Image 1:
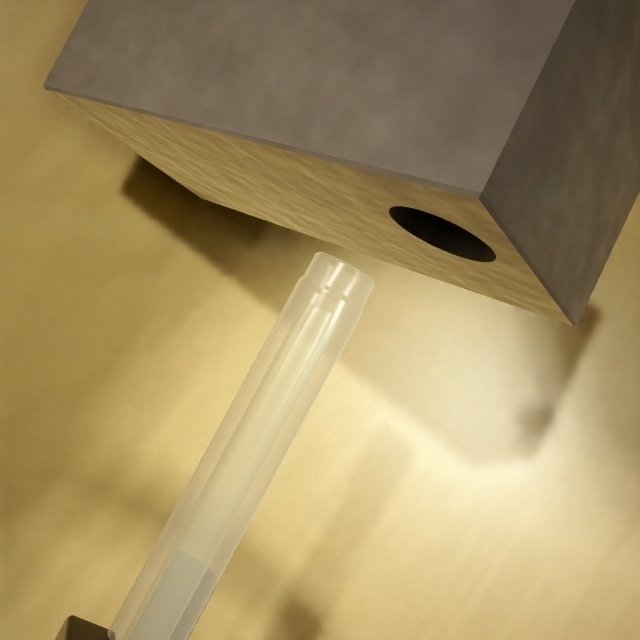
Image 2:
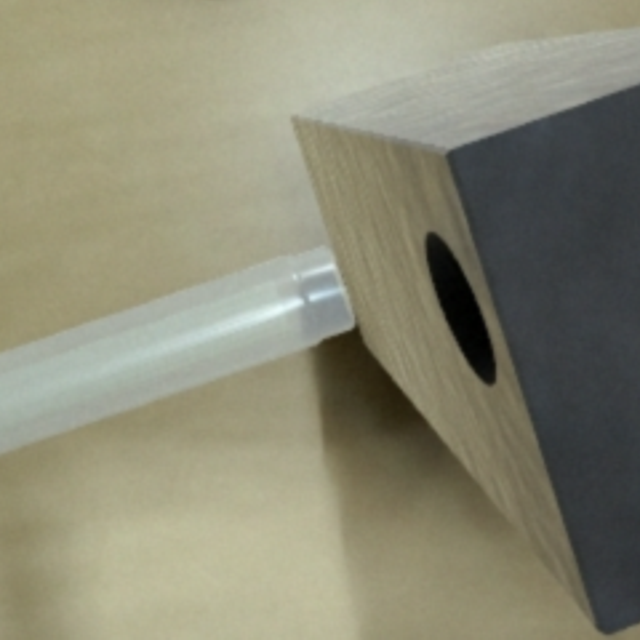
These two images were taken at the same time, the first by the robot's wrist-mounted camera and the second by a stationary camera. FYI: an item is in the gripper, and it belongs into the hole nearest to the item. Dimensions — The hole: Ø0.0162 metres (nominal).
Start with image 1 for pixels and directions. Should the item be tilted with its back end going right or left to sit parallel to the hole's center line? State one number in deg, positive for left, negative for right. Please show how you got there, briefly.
Leading end at [346, 267]
50 mm back along its center line: [176, 580]
If it were straight, that would be at [186, 589]
The difference has a component of 12.5 px left
At about 7.2 px/mm, that's 12.5 / 7.2 = 1.7 mm
Its back end leans asin(1.7 / 50) = 2° that way, so its leading end points right
Answer: -2

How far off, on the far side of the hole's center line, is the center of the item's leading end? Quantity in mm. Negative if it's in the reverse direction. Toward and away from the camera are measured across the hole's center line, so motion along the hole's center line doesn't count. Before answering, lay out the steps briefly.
Image 1: leading end at [346, 267], hole at [441, 235]
Image 2: leading end at [341, 285], hole at [458, 307]
Let g be the gap along the axis, d the offset away from image 1's camera, and s the offset to the right in image 1
s ≈ -10.0 mm
In image 1 it looks 9.7 mm out along the axis: 0.97 g + 0.24 d + 0.01 s = 9.7
In image 2 it looks -6.4 mm across the axis (down is positive): 0.61 d + 0.8 s = -6.4
Solving: g = 9.5 mm, d = 2.6 mm
Answer: 2.6

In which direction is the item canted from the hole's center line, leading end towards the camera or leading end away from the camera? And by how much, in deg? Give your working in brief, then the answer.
Leading end at [346, 267]
50 mm back along its center line: [176, 580]
If it were straight, that would be at [186, 589]
The difference has a component of 3.1 px away from the camera
At about 2.55 px/mm, that's 3.1 / 2.55 = 1.2 mm
Its back end leans asin(1.2 / 50) = 1° that way, so its leading end points towards the camera
Answer: 1 degree towards

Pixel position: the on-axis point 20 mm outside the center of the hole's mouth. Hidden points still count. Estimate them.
[378, 364]

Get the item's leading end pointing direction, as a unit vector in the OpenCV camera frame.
[0.47, -0.88, 0.04]

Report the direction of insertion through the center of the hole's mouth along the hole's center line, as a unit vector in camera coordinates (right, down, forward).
[0.44, -0.89, 0.07]

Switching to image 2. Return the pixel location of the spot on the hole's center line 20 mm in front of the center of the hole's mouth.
[273, 374]

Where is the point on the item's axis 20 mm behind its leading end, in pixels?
[170, 344]

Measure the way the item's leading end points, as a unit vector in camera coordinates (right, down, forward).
[0.95, -0.32, 0.04]

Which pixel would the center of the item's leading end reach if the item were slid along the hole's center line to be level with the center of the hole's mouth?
[420, 257]

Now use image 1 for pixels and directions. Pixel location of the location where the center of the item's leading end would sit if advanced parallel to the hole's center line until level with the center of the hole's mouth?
[375, 208]
